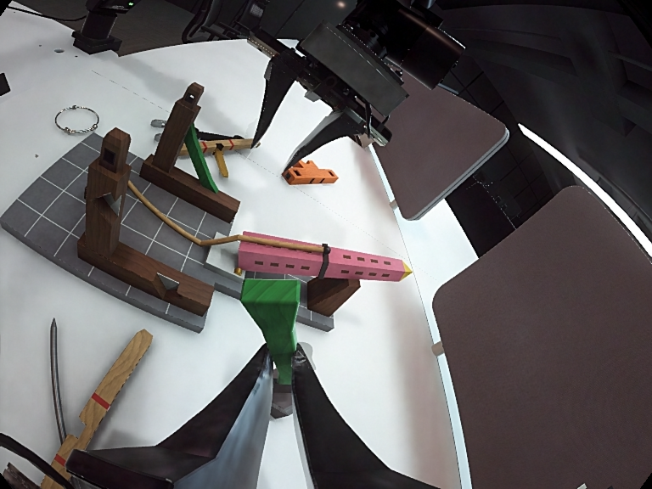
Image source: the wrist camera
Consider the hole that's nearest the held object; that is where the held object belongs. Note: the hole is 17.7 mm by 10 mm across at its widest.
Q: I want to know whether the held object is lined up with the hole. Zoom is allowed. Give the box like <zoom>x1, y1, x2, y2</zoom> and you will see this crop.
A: <zoom>260, 300, 370, 410</zoom>
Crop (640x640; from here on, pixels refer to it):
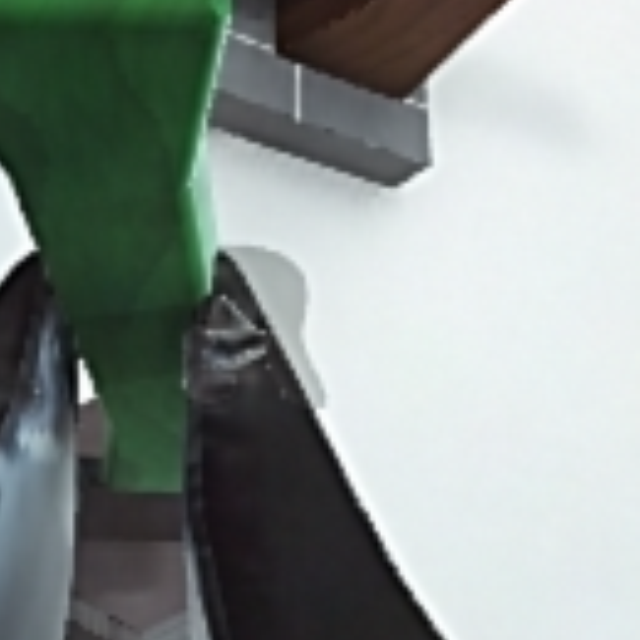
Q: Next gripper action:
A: Shift the held object 7.6 mm to the left and 3.5 mm toward the top of the picture. Then slide it straight in.
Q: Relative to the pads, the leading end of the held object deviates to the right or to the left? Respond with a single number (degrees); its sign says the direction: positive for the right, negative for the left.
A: 0
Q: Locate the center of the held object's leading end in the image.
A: [190, 453]
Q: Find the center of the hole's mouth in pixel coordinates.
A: [143, 499]
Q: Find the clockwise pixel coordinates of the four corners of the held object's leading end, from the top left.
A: [106, 410], [277, 414], [276, 496], [102, 491]
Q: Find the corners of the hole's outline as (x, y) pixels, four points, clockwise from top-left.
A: [66, 454], [223, 458], [223, 542], [62, 538]
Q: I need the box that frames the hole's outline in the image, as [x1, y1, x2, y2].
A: [62, 454, 223, 542]
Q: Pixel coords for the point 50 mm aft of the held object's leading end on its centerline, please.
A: [133, 248]
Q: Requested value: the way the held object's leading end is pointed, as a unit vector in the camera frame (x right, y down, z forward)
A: [-0.03, 0.68, 0.73]
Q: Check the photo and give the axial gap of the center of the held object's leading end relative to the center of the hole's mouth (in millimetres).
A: 33.0 mm
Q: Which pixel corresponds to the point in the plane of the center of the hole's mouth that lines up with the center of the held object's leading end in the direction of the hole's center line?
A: [211, 532]
